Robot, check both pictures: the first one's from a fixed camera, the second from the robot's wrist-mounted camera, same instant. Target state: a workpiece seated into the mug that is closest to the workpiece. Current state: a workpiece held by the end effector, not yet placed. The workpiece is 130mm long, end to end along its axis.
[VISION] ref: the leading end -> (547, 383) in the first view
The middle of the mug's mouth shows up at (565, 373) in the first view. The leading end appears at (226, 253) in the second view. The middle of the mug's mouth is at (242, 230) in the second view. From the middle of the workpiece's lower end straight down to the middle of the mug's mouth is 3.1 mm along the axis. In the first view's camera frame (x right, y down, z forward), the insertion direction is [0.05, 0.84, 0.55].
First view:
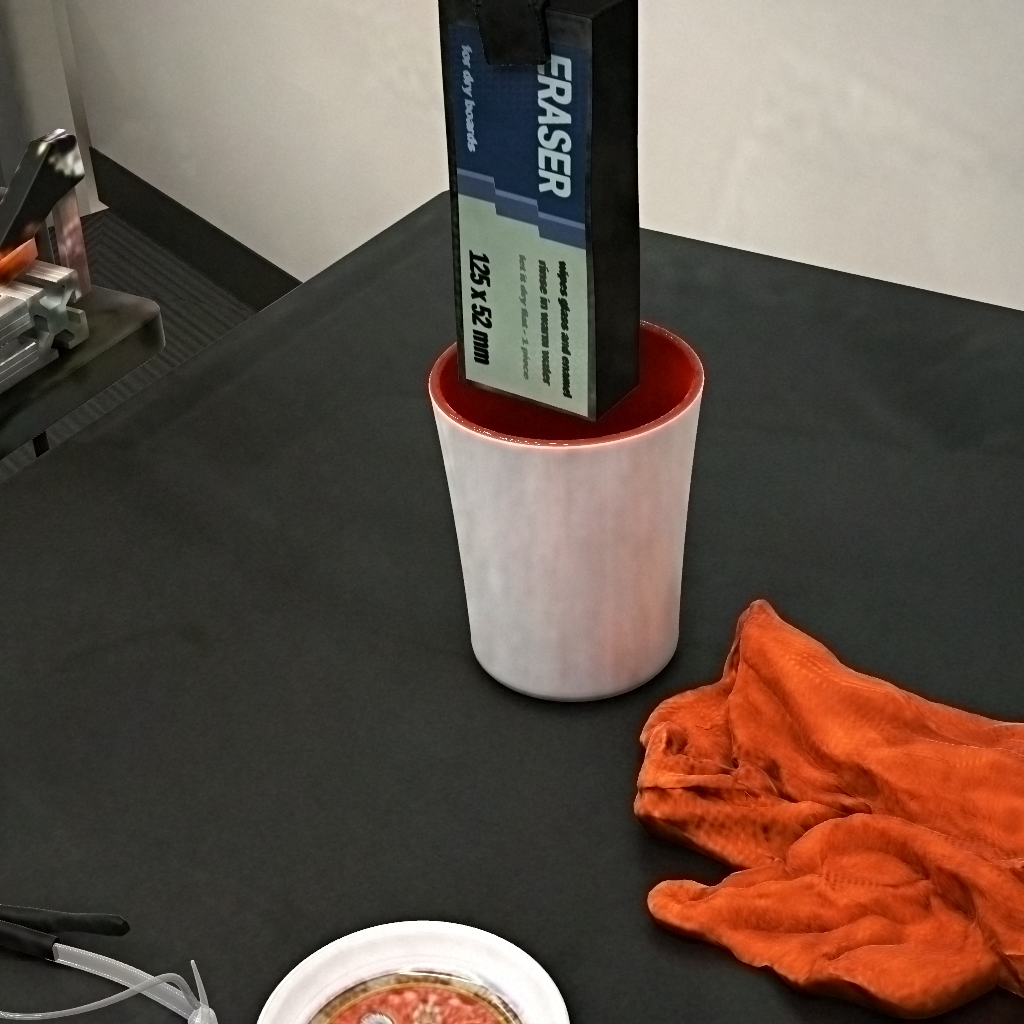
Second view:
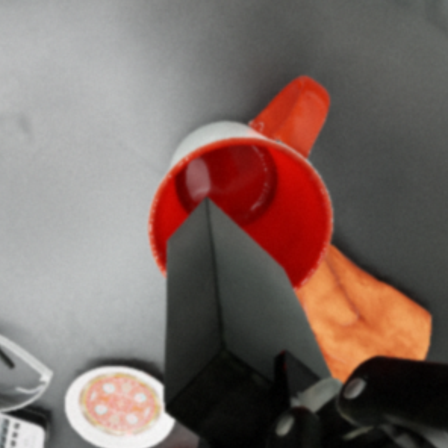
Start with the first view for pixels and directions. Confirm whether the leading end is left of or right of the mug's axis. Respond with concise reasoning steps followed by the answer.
Leading end at (547, 383), mug at (565, 373)
Gap along the axis ≈ 3.1 mm
Pushed straight in, it lands at (548, 391)
Its miss has a component of 18.2 px left
Scale that way ≈ 3.07 px/mm
Offset = 18.2 / 3.07 = 5.9 mm
Answer: left
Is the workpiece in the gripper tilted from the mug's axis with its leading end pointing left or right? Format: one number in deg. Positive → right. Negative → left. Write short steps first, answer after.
Leading end at (547, 383)
50 mm back along its center line: (543, 242)
If it were straight, that would be at (542, 242)
The difference has a component of 1.2 px right
At about 3.24 px/mm, that's 1.2 / 3.24 = 0.4 mm
Its tail end leans asin(0.4 / 50) = 0° that way
Answer: 0
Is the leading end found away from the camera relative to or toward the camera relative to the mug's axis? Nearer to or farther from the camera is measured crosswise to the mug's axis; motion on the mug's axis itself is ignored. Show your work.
The first view: leading end at (547, 383), mug at (565, 373)
The second view: leading end at (226, 253), mug at (242, 230)
Let g be the gap along the axis, d the offset away from the first view's camera, and s the offset to the right in the first view
s ≈ -5.9 mm
In the first view it looks -3.2 mm out along the axis: 0.87 g + 0.49 d = -3.2
In the second view it looks 8.4 mm out along the axis: 0.35 g - 0.83 d + 0.43 s = 8.4
Solving: g = 3.0 mm, d = -11.9 mm
Answer: toward
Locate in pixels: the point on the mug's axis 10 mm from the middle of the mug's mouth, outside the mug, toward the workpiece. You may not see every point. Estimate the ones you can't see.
(564, 346)
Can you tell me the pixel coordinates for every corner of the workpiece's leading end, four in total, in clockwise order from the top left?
(453, 382), (505, 344), (643, 385), (594, 425)
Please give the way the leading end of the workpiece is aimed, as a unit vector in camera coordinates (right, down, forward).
[0.04, 0.83, 0.55]
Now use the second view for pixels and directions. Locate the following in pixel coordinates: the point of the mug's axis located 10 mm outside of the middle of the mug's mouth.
(244, 237)
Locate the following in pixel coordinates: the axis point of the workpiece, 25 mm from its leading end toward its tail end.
(231, 274)
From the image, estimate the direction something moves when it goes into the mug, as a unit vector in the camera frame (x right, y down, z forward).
[-0.09, -0.22, 0.97]
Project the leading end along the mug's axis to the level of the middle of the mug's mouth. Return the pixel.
(225, 251)
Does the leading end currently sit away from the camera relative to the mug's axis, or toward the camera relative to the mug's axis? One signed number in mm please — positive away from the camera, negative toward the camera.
+8.5
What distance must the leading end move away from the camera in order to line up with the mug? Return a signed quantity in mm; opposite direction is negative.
-8.5
